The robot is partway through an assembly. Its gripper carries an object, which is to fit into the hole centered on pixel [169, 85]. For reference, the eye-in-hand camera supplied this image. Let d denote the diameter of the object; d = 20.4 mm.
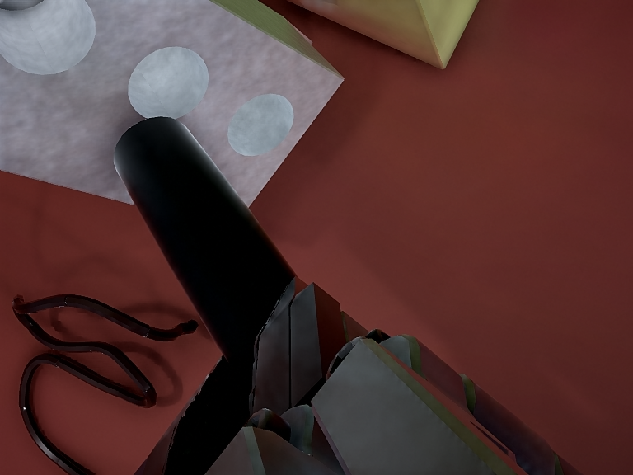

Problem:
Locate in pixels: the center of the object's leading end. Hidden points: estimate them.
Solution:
[152, 149]
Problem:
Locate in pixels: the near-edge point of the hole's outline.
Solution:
[150, 53]
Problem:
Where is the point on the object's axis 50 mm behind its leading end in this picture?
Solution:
[247, 292]
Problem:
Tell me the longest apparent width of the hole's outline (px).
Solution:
85 px
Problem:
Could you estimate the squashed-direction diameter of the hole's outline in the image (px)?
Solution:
70 px
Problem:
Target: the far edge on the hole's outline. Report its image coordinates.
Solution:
[186, 113]
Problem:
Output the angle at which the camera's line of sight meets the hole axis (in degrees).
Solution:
37°
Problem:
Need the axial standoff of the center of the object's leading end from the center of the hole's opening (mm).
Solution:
17 mm
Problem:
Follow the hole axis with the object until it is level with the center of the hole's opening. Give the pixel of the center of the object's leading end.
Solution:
[128, 110]
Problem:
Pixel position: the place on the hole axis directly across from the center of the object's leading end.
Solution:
[195, 122]
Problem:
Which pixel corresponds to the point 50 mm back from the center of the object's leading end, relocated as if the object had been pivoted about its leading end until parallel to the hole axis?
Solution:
[241, 296]
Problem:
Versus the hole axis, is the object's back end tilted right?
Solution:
yes
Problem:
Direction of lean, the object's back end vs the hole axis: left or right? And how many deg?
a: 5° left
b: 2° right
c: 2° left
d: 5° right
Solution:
b
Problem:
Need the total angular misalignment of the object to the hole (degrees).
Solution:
2°
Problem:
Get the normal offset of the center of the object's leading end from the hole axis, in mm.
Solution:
12 mm
